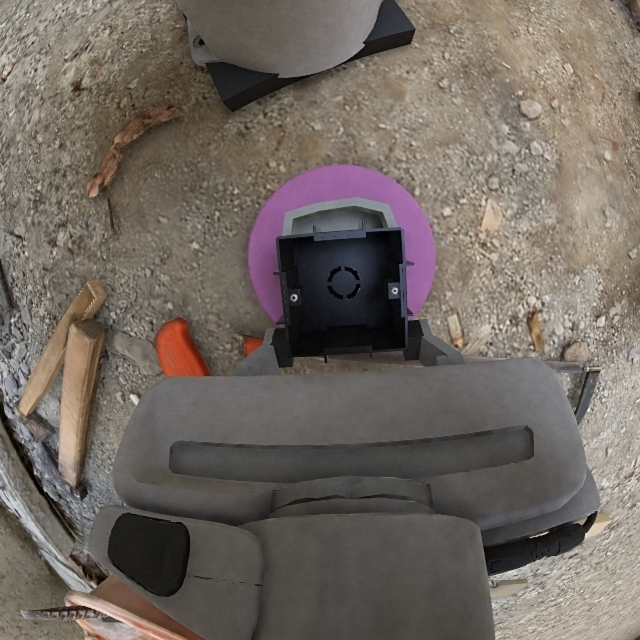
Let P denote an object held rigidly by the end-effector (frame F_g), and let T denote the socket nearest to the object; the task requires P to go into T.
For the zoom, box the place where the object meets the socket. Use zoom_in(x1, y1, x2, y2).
zoom_in(220, 110, 500, 390)
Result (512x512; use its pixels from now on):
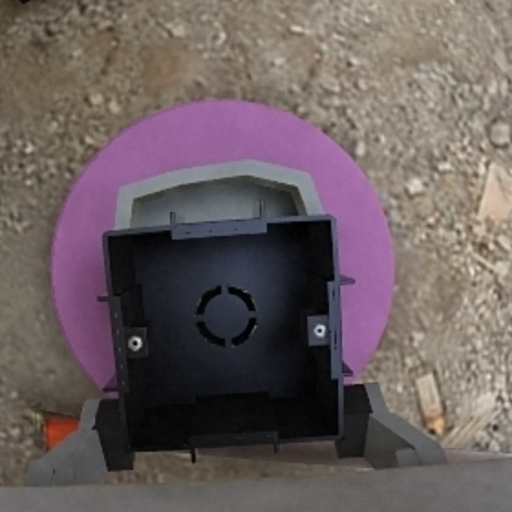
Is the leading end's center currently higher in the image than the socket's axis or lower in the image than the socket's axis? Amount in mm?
13.5 mm lower
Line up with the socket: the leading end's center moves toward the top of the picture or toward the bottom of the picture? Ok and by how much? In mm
13.5 mm up
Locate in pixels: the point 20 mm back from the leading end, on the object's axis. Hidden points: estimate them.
(226, 324)
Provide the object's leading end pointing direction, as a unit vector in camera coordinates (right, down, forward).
[0.07, -0.24, 0.97]
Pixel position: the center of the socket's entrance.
(221, 273)
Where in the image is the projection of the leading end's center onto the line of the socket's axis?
(220, 277)
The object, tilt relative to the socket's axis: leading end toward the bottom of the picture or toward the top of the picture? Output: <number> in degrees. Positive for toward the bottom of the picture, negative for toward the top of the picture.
0
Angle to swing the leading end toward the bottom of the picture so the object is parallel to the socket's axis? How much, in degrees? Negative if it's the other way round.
0
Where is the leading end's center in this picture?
(226, 315)
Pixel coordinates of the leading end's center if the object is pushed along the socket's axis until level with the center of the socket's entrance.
(226, 307)
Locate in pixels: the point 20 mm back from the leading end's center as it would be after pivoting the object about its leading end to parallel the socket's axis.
(226, 323)
